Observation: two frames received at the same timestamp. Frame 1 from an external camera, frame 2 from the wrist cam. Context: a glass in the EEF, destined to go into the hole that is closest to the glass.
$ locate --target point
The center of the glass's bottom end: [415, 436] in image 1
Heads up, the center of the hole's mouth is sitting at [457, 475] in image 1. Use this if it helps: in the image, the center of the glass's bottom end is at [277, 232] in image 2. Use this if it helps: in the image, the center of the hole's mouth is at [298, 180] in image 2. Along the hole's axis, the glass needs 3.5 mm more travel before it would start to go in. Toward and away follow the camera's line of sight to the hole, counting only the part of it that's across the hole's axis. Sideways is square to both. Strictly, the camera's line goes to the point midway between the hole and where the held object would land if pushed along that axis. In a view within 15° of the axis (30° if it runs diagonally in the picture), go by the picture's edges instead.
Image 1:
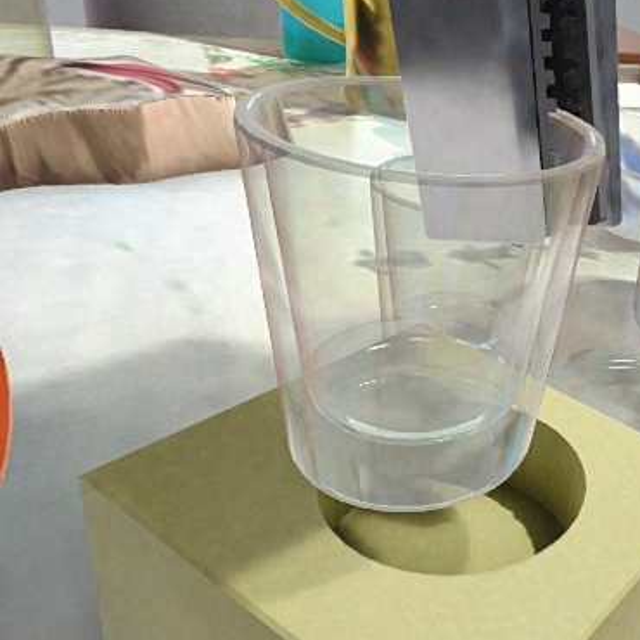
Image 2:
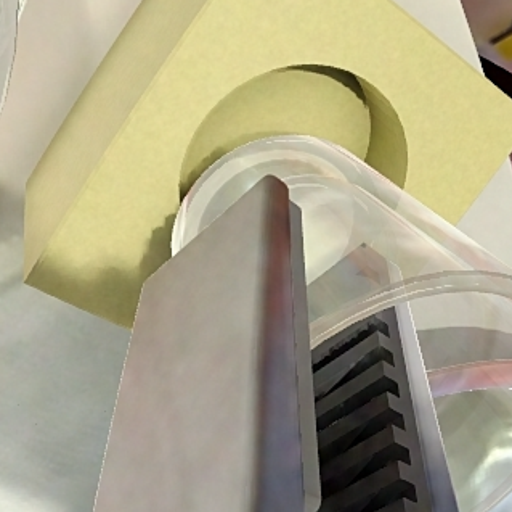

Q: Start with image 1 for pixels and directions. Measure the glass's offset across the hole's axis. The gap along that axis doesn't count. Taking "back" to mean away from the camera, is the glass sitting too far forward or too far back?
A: too far back
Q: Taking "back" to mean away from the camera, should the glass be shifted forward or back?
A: forward
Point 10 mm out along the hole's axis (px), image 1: [461, 425]
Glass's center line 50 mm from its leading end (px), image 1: [430, 148]
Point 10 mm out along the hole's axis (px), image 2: [317, 206]
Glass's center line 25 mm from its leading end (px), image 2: [325, 313]
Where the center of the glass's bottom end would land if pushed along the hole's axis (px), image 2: [271, 223]
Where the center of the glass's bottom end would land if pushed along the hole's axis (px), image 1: [414, 453]
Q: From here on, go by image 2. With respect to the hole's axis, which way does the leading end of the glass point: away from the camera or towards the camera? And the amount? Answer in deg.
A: 0°
